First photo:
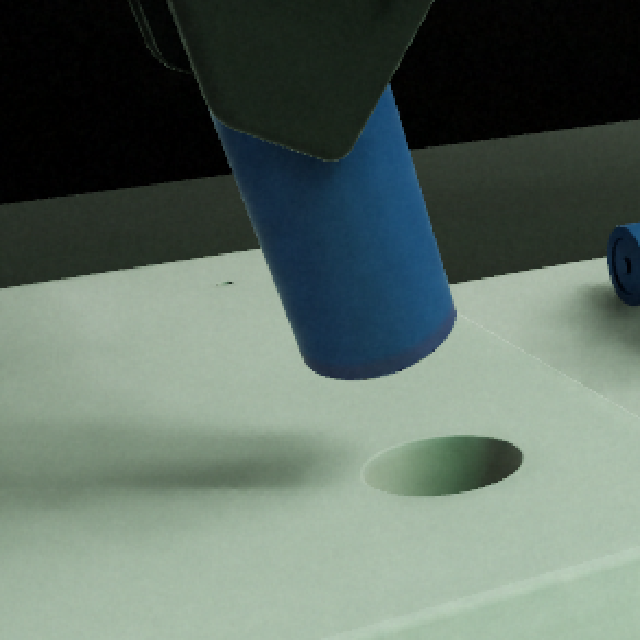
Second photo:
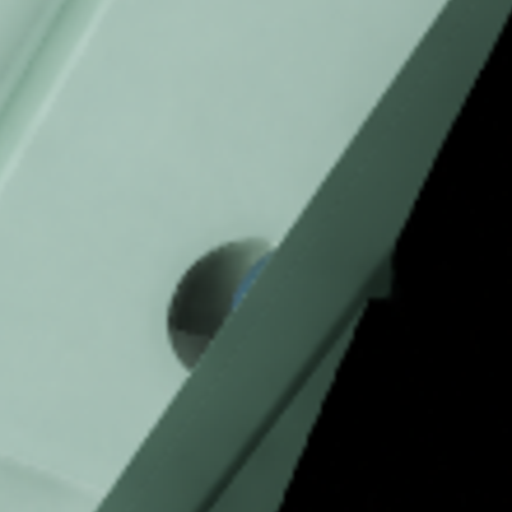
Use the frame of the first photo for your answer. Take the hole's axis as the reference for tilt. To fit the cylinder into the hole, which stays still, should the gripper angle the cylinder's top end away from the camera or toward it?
Angle the top end 17 degrees away from the camera.
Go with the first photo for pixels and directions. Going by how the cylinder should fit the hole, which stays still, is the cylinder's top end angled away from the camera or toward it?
The top end is angled 17 degrees toward the camera.
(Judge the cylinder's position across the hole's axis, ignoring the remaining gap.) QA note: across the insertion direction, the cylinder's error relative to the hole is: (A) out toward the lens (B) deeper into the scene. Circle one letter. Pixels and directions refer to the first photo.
A
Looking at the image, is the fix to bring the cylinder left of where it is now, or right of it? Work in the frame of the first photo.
The fix is to bring it right.
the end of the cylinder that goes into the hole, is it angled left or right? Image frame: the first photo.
right
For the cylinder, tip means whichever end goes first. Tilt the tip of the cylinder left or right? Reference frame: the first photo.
Left
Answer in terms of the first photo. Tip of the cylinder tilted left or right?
Right
